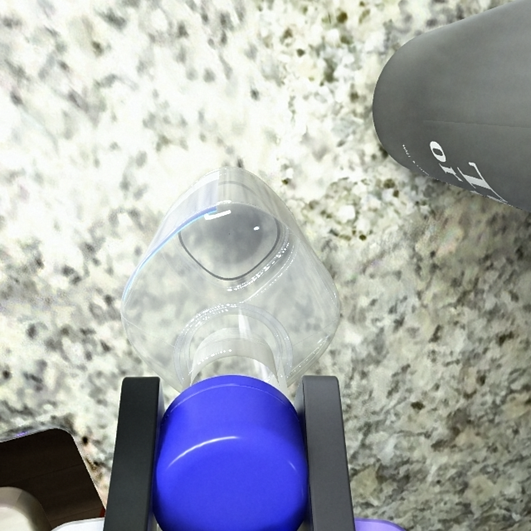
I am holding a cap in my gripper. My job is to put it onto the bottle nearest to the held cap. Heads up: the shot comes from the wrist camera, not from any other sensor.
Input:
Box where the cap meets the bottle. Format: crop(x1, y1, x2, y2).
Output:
crop(120, 271, 380, 531)
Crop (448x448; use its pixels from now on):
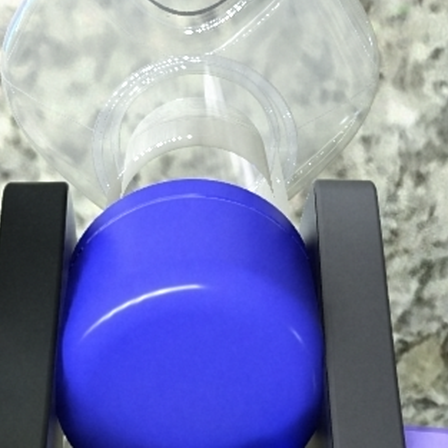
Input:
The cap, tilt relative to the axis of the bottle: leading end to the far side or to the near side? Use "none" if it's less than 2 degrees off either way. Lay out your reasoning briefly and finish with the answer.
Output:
Leading end at [190, 289]
10 mm back along its center line: [191, 342]
If it were straight, that would be at [191, 342]
The difference has a component of 0.0 px to the near side
At about 7.75 px/mm, that's 0.0 / 7.75 = 0.0 mm
Its back end leans asin(0.0 / 10) = 0° that way
Answer: none
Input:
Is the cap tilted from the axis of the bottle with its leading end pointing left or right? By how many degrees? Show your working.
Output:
Leading end at [190, 289]
10 mm back along its center line: [191, 342]
If it were straight, that would be at [191, 342]
The difference has a component of 0.5 px right
At about 9.08 px/mm, that's 0.5 / 9.08 = 0.1 mm
Its back end leans asin(0.1 / 10) = 1° that way, so its leading end points left
Answer: Left, 1 degree
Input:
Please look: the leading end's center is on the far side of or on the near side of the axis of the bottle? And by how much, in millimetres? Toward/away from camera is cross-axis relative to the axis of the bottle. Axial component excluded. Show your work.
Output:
Leading end at [190, 289], bottle at [197, 218]
Gap along the axis ≈ 15.9 mm
Pushed straight on, it lands at [189, 221]
Its miss has a component of 2.7 px to the far side
Scale that way ≈ 6.53 px/mm
Offset = 2.7 / 6.53 = 0.4 mm
Answer: Far side, 0.4 mm
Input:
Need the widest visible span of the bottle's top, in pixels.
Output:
187 px
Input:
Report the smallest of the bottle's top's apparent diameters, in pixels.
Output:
165 px
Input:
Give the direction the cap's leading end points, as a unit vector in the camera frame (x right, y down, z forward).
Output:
[-0.08, -0.28, 0.96]
